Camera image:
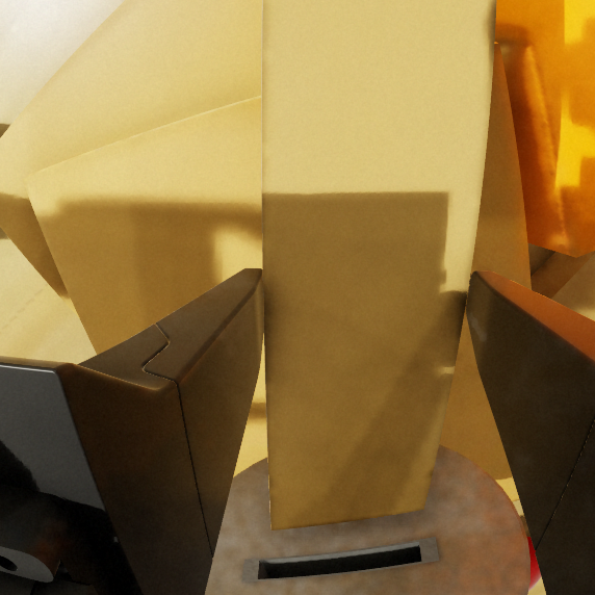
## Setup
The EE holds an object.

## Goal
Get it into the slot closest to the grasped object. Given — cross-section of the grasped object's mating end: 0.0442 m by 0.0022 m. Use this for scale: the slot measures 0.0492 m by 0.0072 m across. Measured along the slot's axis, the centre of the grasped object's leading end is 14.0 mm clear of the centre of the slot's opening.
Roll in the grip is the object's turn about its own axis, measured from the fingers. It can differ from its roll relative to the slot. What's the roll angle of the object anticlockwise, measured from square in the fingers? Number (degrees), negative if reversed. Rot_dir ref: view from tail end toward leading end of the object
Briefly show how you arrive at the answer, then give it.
Across its leading end, its midline runs from [270, 527] to [422, 509]
Square in the fingers, that would run from [270, 517] to [424, 519]
So it's rolled about 10° anticlockwise
=> 10

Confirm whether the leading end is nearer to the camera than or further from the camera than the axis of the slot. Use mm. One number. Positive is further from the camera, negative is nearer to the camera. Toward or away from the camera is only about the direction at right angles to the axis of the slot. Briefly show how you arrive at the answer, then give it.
Leading end at [348, 520], slot at [337, 563]
Gap along the axis ≈ 14.0 mm
Pushed straight in, it lands at [356, 544]
Its miss has a component of 11.1 px further from the camera
Scale that way ≈ 2.67 px/mm
Offset = 11.1 / 2.67 = 4.2 mm
=> 4.2

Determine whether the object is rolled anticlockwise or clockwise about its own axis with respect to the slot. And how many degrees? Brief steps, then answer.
Across its leading end, its midline runs from [270, 527] to [422, 509]
Matched to the slot, that would run from [270, 517] to [424, 519]
So it's rolled about 10° anticlockwise
=> Anticlockwise, 10°

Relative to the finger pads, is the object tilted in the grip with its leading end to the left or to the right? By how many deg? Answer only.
Left, 1°

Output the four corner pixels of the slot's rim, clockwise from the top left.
[259, 560], [419, 541], [421, 561], [257, 579]

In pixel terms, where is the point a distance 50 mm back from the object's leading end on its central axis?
[363, 385]

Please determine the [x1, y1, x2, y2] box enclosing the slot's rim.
[257, 541, 421, 579]

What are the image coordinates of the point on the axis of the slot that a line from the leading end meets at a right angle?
[328, 539]
